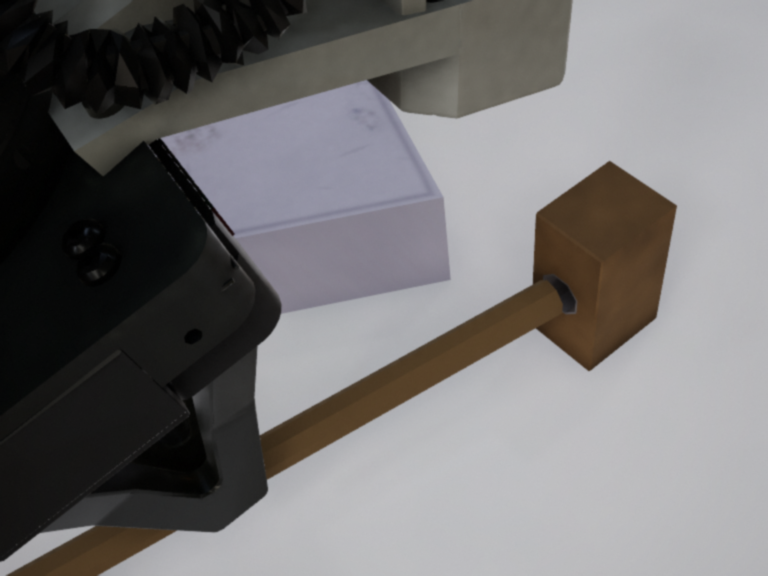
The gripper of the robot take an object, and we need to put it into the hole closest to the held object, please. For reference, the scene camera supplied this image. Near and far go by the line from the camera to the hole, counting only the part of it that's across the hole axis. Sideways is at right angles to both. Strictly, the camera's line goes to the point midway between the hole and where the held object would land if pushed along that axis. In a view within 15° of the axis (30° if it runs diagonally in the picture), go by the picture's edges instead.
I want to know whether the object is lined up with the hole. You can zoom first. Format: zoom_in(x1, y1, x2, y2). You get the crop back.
zoom_in(450, 230, 610, 390)
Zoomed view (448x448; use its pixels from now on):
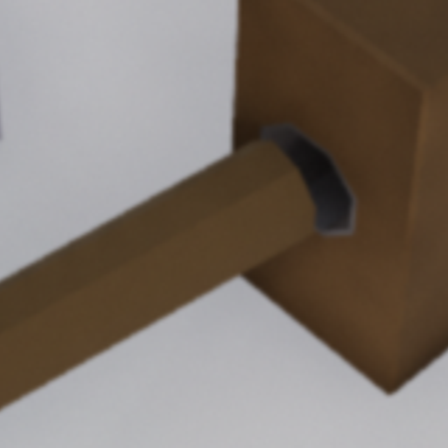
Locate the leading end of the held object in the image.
(283, 186)
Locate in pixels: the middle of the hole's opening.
(307, 180)
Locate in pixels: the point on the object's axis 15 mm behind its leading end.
(133, 270)
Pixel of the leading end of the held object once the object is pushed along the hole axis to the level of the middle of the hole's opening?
(308, 167)
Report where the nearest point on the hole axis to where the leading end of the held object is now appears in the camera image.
(282, 198)
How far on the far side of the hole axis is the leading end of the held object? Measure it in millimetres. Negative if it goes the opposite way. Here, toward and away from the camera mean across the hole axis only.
-1
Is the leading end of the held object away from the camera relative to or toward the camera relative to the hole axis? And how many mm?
1 mm toward
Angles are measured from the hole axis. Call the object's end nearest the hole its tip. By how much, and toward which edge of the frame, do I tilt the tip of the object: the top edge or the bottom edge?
7° toward the top edge
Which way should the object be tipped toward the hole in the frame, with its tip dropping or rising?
rising
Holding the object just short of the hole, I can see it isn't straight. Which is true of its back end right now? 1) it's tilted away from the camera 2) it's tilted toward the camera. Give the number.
1
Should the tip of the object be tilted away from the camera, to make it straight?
Yes
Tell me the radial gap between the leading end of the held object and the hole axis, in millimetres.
2
